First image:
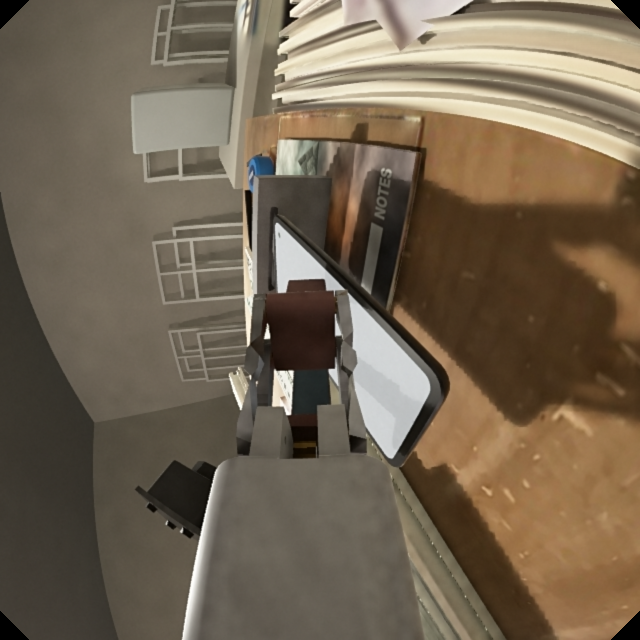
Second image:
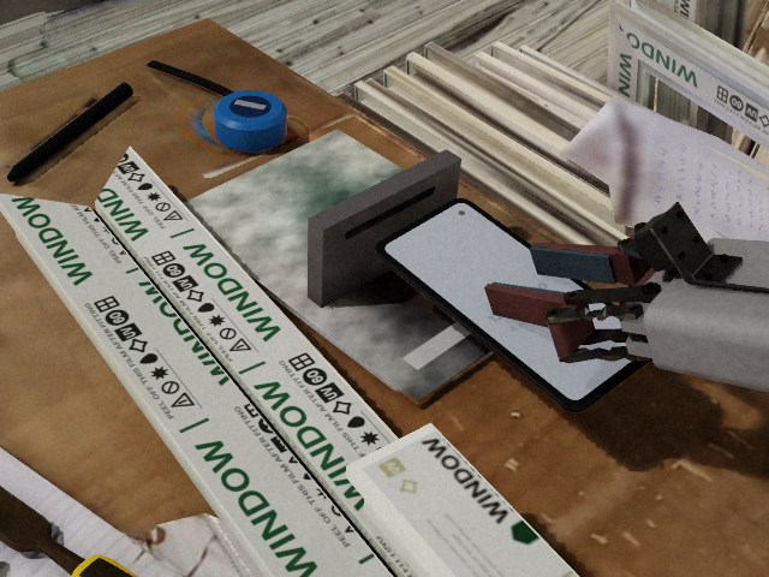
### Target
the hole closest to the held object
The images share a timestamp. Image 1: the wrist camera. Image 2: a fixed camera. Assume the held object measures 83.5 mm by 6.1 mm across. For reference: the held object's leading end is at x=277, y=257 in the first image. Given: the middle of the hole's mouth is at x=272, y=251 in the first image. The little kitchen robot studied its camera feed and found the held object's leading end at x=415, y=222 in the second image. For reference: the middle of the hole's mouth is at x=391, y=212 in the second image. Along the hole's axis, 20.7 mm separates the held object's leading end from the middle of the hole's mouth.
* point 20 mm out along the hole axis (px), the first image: x=279, y=259
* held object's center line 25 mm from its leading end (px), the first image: x=288, y=270
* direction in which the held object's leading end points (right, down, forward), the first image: [-0.45, -0.59, 0.67]
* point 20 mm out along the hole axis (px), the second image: x=411, y=226
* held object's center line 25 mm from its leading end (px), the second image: x=441, y=241
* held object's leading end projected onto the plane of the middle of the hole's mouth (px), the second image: x=394, y=207
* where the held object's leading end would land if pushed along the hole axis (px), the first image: x=270, y=248
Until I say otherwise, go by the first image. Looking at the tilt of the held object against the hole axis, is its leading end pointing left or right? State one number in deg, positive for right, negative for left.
-1
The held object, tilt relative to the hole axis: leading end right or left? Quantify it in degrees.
1° left
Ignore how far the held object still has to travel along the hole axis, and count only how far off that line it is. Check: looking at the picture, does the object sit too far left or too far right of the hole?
Too far left
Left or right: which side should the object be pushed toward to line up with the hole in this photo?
right
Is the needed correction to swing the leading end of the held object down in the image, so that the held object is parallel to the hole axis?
yes
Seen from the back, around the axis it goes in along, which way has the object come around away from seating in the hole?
Counterclockwise
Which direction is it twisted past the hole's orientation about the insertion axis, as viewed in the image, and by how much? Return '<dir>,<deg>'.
counterclockwise,5
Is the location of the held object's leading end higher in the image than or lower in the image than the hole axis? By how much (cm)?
0.33 cm higher
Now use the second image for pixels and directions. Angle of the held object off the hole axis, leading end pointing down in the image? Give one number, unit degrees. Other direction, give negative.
-3
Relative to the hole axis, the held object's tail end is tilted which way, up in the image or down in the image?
down
